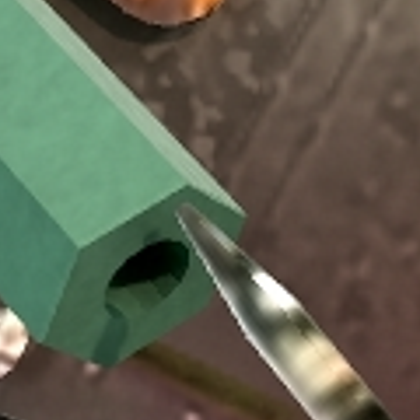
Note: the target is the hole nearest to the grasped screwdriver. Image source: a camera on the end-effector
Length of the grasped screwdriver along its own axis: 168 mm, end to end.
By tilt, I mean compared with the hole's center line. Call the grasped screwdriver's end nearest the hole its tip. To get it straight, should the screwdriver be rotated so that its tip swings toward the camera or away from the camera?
Away from the camera
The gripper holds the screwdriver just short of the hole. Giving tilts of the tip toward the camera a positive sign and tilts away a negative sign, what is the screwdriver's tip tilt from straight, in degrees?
+7°
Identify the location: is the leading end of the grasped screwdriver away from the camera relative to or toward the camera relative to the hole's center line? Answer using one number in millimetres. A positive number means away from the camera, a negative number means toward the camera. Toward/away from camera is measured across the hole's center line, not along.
-8.7
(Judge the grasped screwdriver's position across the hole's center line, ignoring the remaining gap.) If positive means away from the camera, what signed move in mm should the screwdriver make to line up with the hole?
+8.7 mm
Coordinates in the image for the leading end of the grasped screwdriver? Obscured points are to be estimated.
(182, 208)
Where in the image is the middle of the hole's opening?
(147, 279)
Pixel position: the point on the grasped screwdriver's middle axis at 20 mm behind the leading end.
(314, 371)
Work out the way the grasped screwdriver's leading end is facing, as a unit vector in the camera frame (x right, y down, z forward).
[-0.63, -0.69, 0.36]
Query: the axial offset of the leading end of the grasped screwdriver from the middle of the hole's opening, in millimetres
2.3 mm
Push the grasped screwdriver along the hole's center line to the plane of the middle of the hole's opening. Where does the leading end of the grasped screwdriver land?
(167, 192)
